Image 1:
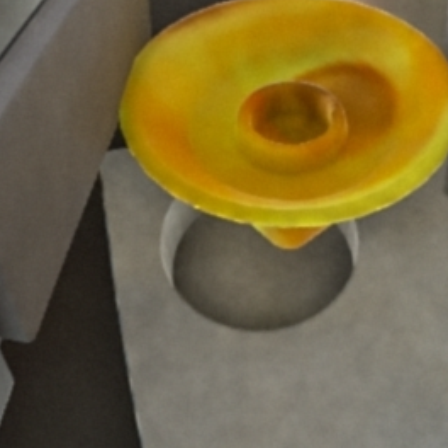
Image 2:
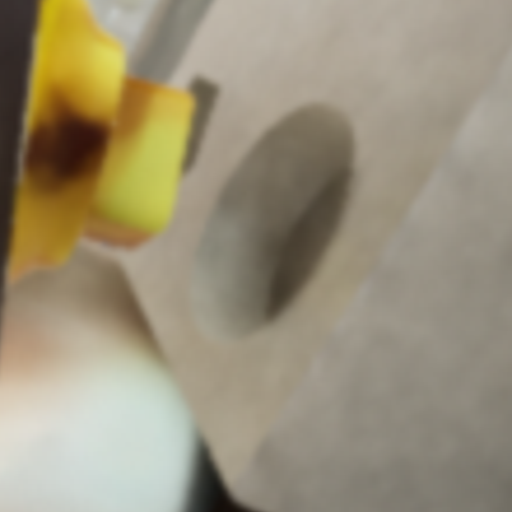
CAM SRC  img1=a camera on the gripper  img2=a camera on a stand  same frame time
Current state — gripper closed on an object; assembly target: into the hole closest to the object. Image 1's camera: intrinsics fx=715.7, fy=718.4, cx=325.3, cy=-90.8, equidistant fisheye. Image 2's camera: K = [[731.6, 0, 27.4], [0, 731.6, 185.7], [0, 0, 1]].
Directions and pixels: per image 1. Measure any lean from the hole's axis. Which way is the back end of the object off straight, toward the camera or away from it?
Away from the camera, by 11°.

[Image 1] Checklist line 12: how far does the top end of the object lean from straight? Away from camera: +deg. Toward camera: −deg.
11°

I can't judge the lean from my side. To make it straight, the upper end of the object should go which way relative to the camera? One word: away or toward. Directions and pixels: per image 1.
toward

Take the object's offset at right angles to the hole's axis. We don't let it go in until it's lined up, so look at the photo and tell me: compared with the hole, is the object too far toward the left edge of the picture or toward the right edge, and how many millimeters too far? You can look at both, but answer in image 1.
Toward the right edge, 4.7 mm

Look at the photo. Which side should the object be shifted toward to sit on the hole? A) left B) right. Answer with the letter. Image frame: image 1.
A

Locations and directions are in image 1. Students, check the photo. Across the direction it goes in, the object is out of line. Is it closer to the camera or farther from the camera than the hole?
Farther

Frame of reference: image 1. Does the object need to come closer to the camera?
Yes.
